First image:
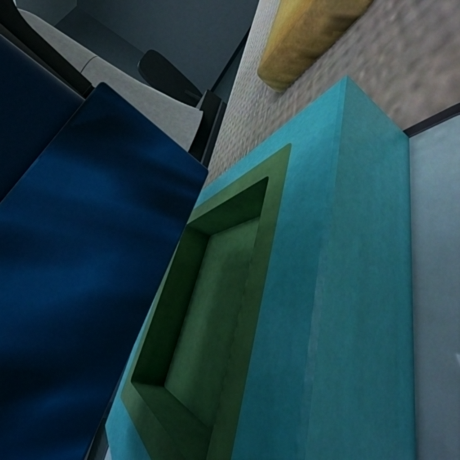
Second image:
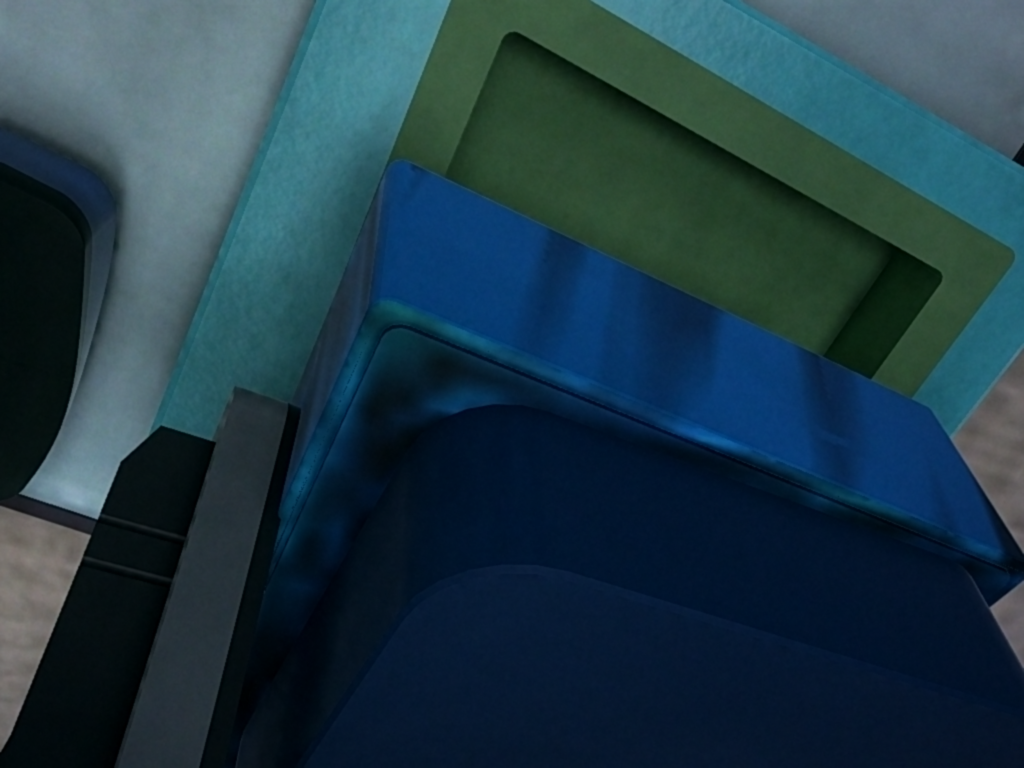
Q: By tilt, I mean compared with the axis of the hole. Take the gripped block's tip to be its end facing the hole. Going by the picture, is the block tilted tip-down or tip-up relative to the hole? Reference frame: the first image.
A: tip-down
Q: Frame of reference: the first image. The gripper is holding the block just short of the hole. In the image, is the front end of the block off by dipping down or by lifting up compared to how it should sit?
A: down
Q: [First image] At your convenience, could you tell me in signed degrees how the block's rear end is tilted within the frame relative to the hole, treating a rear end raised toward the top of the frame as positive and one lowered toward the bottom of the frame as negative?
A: +5°
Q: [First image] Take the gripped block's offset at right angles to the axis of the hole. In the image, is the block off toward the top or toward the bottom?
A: Bottom
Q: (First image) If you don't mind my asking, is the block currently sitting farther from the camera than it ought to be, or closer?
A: closer
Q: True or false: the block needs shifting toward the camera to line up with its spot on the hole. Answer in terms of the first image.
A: False
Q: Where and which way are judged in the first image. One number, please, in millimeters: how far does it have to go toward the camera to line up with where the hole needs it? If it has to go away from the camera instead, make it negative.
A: -9.7 mm
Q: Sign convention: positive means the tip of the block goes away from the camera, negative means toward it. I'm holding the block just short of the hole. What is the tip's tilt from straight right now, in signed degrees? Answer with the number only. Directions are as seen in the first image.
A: 11
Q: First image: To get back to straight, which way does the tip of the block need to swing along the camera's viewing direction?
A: Toward the camera
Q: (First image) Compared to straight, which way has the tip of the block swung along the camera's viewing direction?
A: Away from the camera
